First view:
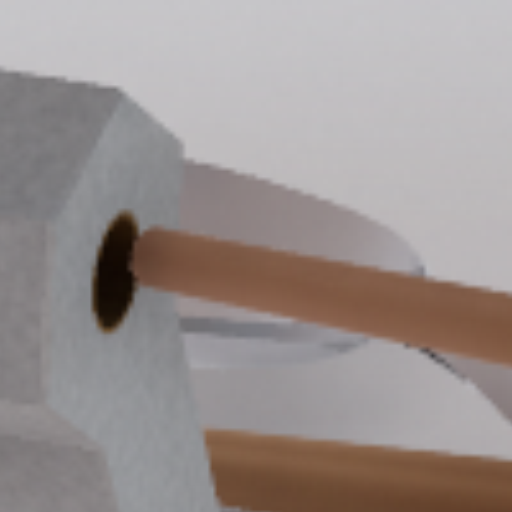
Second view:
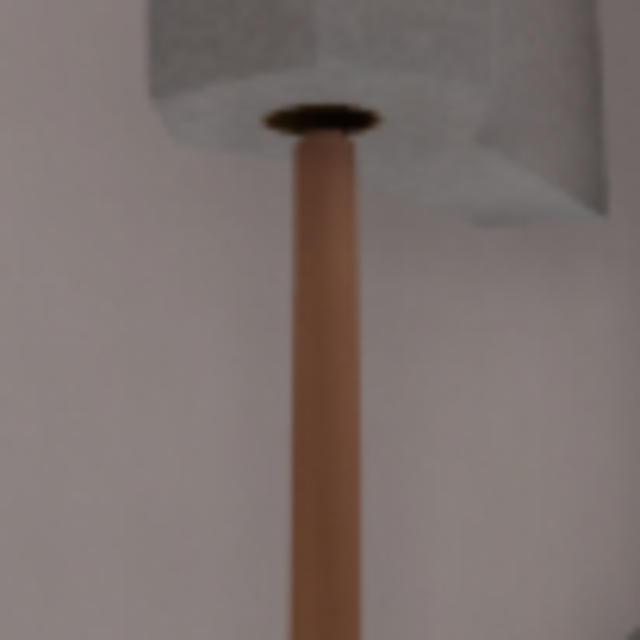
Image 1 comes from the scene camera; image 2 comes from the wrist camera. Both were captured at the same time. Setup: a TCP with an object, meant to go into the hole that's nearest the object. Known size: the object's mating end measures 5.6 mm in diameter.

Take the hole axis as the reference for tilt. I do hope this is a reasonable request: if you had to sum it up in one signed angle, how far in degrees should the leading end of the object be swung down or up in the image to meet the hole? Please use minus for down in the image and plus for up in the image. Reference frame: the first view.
-2°
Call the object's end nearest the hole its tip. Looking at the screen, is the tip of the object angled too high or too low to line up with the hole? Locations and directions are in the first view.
Too high
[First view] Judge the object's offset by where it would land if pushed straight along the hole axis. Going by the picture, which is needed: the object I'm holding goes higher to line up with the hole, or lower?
lower
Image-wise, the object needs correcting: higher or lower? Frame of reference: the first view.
Lower
